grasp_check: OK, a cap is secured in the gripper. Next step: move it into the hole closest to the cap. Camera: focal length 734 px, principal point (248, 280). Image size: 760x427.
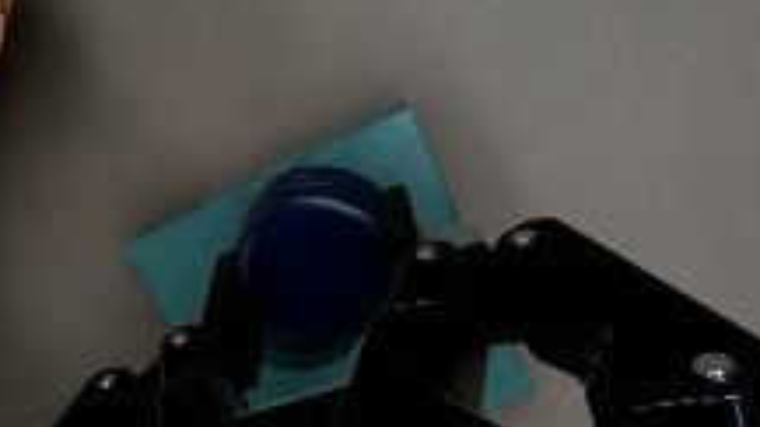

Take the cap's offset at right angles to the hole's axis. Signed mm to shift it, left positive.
6 mm

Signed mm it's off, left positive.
-6 mm

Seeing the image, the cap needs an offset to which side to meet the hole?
The left

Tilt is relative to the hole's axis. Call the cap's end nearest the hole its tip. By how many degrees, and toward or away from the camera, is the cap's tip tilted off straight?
11 degrees, toward the camera.

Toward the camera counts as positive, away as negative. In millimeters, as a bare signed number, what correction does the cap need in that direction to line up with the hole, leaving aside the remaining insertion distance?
-24

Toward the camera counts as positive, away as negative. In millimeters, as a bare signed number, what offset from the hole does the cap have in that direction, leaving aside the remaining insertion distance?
24

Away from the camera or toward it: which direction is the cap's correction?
Away from the camera.
